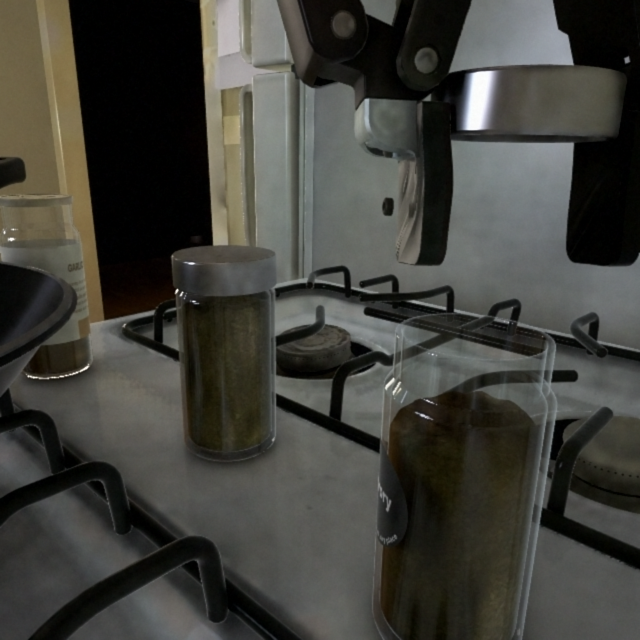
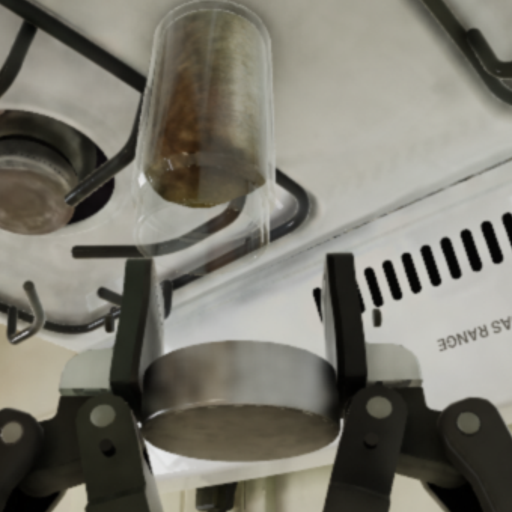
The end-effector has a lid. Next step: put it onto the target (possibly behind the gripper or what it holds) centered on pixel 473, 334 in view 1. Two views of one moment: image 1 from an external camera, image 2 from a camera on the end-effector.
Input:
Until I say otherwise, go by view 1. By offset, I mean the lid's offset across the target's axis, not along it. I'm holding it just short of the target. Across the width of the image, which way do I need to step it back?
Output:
To the left.
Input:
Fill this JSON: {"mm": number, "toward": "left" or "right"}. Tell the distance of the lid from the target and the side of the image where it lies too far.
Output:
{"mm": 5.8, "toward": "right"}
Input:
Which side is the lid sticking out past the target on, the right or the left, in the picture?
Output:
right
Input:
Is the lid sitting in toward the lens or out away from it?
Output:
out
